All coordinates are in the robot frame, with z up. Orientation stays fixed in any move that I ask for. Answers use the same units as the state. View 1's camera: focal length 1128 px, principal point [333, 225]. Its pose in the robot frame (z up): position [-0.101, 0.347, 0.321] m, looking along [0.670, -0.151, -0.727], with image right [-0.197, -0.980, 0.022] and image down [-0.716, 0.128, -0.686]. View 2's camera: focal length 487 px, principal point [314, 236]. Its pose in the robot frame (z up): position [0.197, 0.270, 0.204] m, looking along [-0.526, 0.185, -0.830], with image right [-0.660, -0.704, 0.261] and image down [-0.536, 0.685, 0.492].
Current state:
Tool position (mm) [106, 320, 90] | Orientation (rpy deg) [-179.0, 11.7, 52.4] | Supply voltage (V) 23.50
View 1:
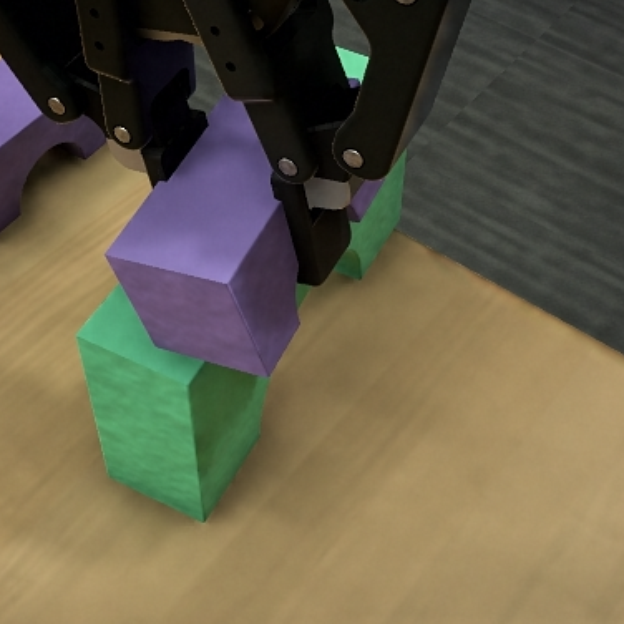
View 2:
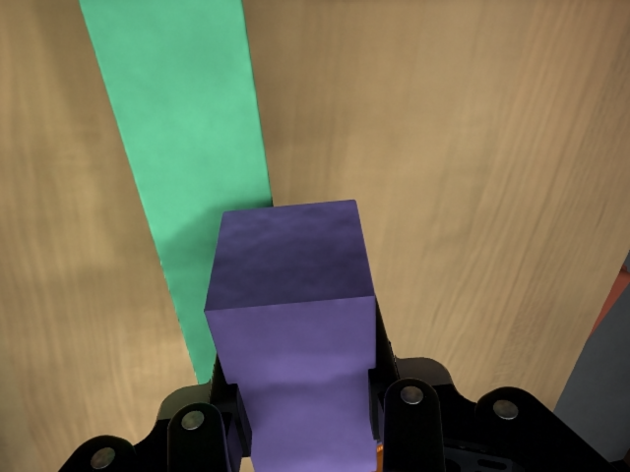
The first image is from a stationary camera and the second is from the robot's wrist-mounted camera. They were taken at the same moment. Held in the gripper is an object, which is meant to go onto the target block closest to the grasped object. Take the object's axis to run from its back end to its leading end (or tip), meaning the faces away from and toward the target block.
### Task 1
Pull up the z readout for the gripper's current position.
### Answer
90
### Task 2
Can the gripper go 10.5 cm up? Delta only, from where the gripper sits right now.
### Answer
[0, 0, 105]
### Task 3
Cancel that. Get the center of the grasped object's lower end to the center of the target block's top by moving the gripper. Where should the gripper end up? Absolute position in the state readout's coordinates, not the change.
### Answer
[145, 317, 80]
